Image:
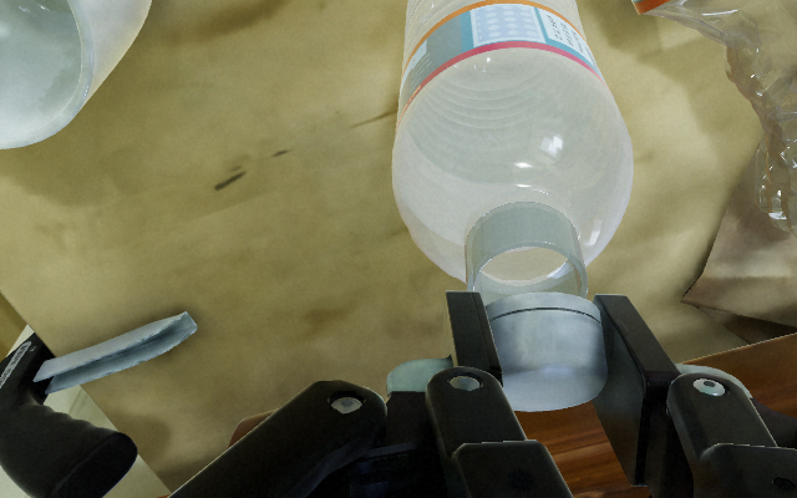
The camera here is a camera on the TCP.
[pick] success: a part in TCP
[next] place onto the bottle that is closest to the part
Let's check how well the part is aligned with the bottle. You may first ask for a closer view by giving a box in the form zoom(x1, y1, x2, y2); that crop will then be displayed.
zoom(440, 200, 700, 460)
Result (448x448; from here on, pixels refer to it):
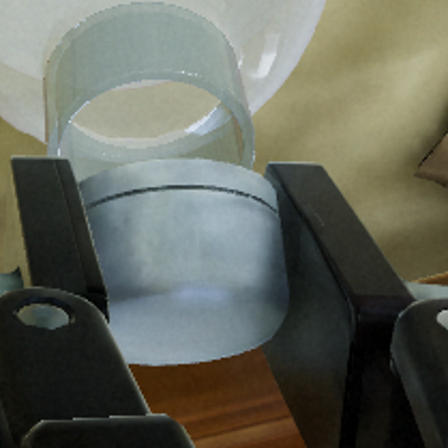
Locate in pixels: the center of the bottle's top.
x=151, y=156
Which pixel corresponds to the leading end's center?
x=162, y=207
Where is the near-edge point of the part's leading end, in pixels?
x=154, y=156
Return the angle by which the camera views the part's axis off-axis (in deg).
65°
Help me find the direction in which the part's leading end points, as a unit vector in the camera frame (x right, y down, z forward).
[-0.01, -0.86, 0.51]
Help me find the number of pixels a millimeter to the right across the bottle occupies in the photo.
8.1
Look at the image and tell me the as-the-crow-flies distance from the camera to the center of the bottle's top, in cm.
17.8 cm
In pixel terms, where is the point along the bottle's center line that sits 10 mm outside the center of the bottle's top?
x=158, y=207
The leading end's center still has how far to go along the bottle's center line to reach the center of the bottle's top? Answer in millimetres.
10.2 mm
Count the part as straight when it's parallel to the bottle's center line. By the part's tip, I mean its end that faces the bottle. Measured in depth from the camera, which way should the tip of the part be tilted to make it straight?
Away from the camera
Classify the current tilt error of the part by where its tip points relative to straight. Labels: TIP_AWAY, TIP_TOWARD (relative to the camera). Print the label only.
TIP_TOWARD
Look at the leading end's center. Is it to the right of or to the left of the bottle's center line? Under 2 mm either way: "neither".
neither
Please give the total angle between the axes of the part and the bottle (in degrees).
25°
